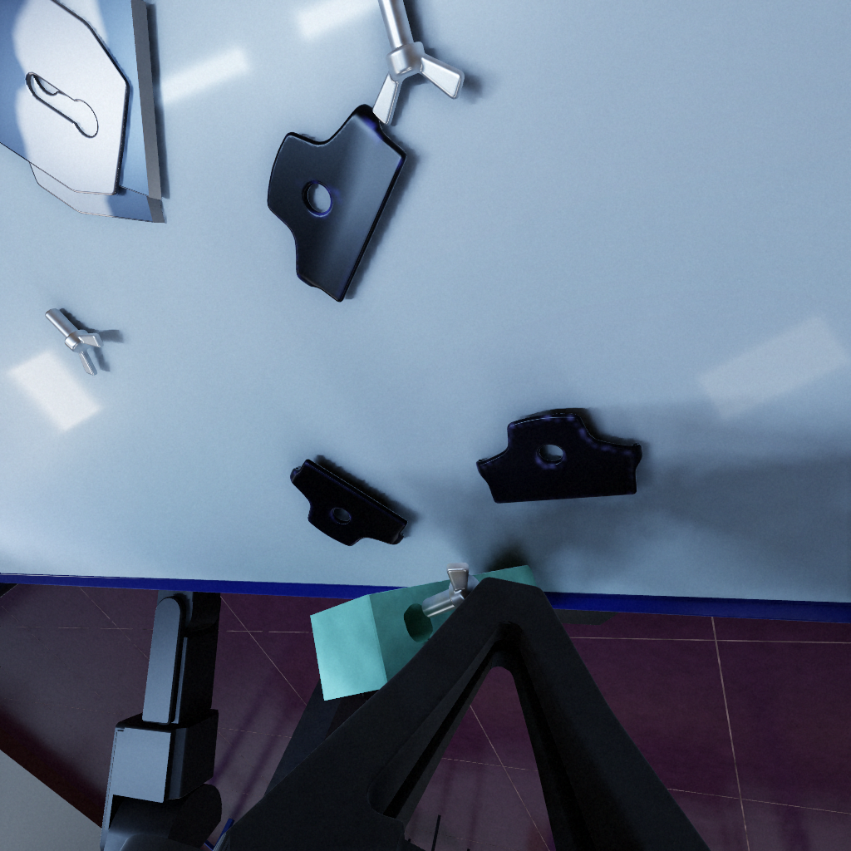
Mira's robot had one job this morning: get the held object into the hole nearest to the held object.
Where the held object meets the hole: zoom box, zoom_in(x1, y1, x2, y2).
zoom_in(370, 530, 520, 680)
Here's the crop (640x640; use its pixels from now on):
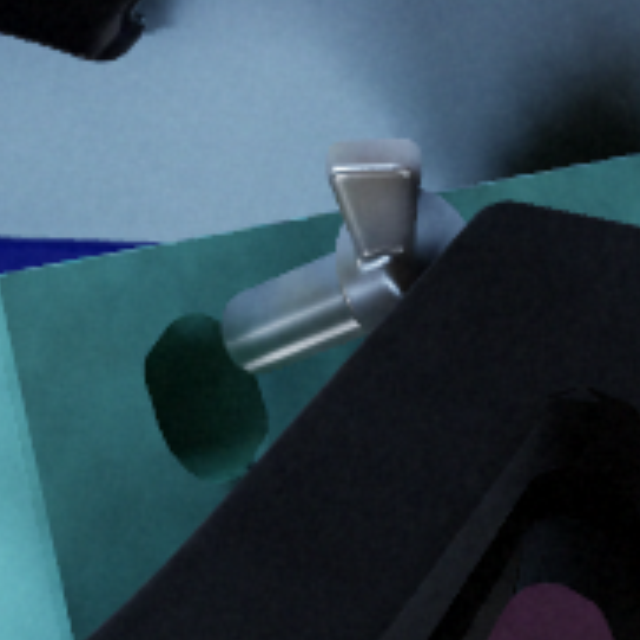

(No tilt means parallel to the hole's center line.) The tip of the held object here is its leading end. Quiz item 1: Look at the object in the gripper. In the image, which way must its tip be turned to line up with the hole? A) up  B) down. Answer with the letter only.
A

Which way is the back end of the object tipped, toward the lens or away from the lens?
Toward the lens

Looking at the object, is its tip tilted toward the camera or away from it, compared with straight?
away

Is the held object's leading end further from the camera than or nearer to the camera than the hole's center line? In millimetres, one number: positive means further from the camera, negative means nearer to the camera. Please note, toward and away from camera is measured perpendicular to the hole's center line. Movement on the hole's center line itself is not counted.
-0.4

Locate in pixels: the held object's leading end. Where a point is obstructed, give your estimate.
x=245, y=336

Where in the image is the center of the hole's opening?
x=207, y=395

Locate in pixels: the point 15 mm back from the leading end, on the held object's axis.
x=419, y=263

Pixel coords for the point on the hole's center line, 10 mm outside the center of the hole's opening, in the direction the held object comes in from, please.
x=327, y=359

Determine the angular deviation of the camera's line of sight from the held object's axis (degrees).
45.4

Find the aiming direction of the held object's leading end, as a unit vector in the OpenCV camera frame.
[-0.66, 0.49, 0.57]

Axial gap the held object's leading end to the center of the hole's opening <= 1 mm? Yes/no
No

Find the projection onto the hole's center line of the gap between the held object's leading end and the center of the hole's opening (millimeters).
4.7

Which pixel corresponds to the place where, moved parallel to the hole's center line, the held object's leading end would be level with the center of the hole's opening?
x=191, y=353
